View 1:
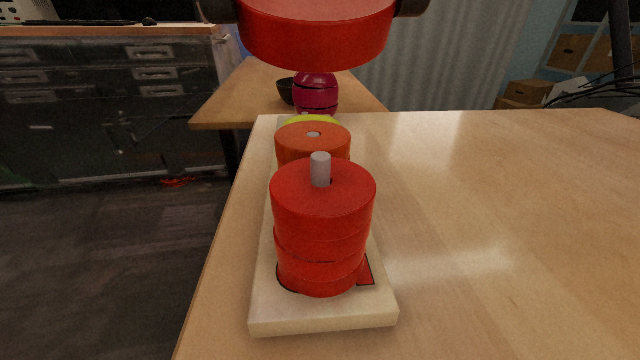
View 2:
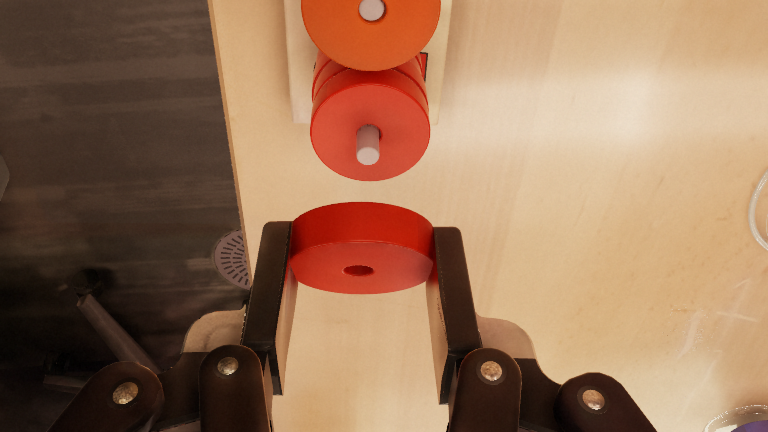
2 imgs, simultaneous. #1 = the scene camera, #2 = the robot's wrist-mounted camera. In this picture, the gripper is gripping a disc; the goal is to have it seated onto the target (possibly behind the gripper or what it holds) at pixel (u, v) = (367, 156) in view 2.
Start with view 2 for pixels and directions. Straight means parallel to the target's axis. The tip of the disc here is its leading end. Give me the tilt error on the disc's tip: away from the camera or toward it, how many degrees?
Toward the camera, 22°
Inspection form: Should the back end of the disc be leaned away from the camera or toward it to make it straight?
The back end should be leaned 22° toward the camera.
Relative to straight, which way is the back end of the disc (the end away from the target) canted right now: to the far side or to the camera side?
Far side
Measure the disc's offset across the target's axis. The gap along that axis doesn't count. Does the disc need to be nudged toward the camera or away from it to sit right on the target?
Away from it
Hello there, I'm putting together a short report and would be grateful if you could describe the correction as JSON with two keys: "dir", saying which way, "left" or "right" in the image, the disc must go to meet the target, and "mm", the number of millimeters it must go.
{"dir": "right", "mm": 2}
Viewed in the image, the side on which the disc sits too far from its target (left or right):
Left
